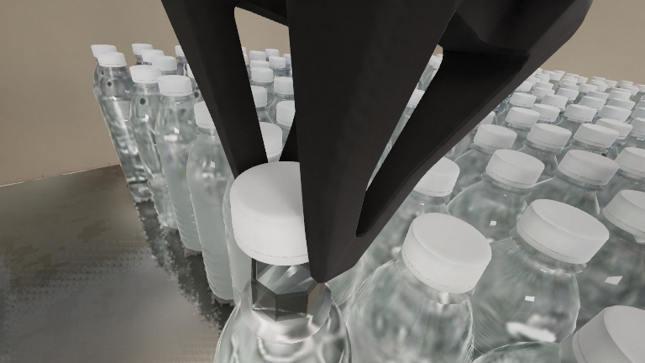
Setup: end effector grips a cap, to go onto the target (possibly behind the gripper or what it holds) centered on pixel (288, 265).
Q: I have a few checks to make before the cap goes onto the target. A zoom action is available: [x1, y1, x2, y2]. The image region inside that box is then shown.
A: [200, 140, 410, 350]
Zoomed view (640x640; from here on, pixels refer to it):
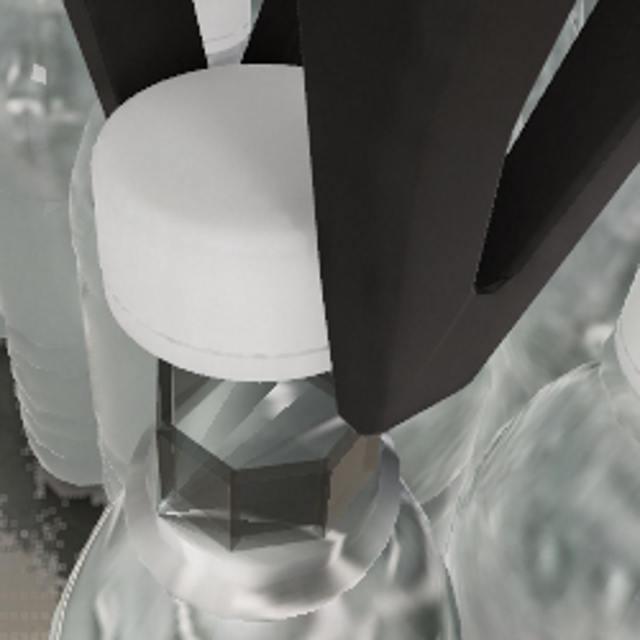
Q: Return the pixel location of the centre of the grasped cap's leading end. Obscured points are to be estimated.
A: x=266, y=264
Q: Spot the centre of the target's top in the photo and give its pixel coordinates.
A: x=269, y=380
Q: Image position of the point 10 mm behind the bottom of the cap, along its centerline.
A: x=268, y=175
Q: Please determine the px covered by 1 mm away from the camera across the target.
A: 8.0
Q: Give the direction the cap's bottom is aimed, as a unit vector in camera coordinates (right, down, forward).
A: [-0.09, 0.86, 0.51]
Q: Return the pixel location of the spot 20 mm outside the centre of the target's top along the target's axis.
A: x=275, y=224
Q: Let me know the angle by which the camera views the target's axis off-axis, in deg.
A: 40
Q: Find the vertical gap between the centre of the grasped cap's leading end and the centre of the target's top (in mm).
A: 14
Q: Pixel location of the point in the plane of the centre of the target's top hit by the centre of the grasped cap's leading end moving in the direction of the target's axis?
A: x=263, y=366
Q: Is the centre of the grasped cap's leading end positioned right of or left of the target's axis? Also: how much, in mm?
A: 1 mm left
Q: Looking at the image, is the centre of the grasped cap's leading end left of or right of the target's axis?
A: left
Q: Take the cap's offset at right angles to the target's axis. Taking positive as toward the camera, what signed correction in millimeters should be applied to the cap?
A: +2 mm
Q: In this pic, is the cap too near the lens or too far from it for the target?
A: Too far
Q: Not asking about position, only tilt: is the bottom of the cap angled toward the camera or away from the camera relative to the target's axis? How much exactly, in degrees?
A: 1° toward
